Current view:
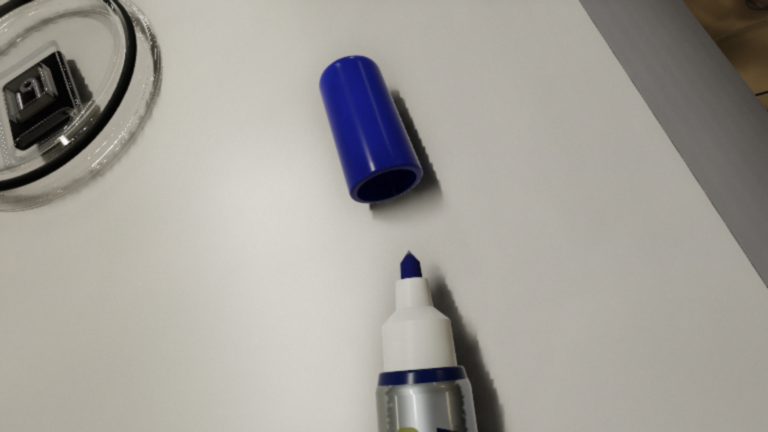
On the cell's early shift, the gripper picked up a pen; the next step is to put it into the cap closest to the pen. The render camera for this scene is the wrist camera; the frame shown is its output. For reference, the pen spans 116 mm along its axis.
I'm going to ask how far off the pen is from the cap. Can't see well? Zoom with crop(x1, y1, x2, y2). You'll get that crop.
crop(240, 102, 570, 432)
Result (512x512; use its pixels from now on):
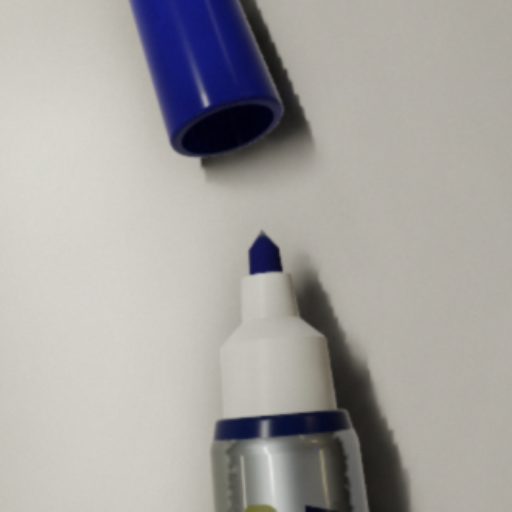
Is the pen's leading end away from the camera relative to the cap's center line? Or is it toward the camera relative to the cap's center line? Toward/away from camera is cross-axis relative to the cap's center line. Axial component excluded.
toward
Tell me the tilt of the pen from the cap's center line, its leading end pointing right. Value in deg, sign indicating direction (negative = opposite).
13
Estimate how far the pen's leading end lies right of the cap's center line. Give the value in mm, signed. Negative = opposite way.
0
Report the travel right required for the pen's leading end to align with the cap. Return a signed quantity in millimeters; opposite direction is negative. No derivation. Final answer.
0
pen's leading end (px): (261, 229)
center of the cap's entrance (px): (228, 130)
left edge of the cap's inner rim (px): (182, 146)
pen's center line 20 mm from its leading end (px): (276, 374)
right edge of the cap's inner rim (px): (274, 114)
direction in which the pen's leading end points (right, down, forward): [-0.08, -0.94, 0.35]
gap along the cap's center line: 18 mm
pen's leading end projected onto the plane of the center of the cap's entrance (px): (223, 121)
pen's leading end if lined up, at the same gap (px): (265, 235)
